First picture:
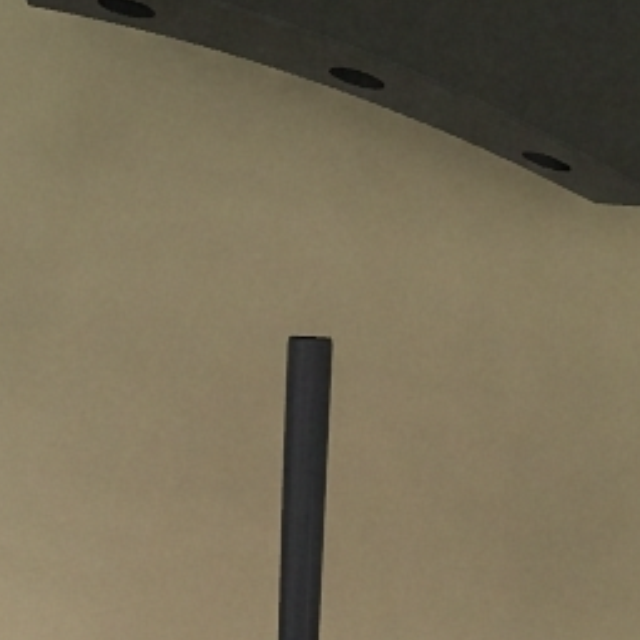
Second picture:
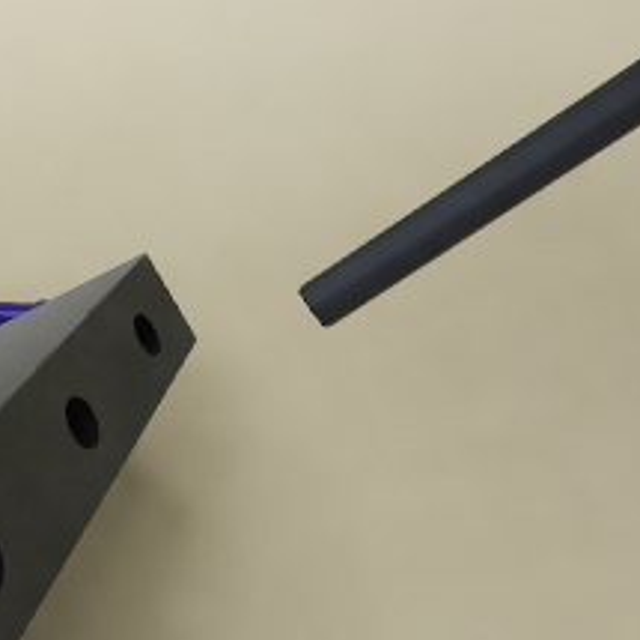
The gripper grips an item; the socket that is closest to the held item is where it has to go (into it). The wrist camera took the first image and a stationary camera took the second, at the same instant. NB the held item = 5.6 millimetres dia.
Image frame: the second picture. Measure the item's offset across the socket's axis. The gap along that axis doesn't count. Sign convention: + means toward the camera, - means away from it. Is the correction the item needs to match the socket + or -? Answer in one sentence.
The correction is +.
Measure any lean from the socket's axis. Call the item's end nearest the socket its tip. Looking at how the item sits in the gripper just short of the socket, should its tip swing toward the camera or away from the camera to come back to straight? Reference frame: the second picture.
Its tip should swing 9.7° away from the camera.
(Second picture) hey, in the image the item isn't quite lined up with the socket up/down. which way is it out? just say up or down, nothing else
up
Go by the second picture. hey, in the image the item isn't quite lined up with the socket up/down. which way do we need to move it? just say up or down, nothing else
down
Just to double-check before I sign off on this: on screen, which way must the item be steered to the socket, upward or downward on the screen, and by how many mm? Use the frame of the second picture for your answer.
Downward, 2.1 mm
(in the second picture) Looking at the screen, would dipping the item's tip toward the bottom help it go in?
No
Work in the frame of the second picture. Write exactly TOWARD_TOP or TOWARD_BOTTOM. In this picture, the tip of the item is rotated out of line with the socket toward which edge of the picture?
TOWARD_BOTTOM
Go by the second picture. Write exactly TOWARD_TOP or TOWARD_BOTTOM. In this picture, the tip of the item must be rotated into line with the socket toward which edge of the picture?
TOWARD_TOP
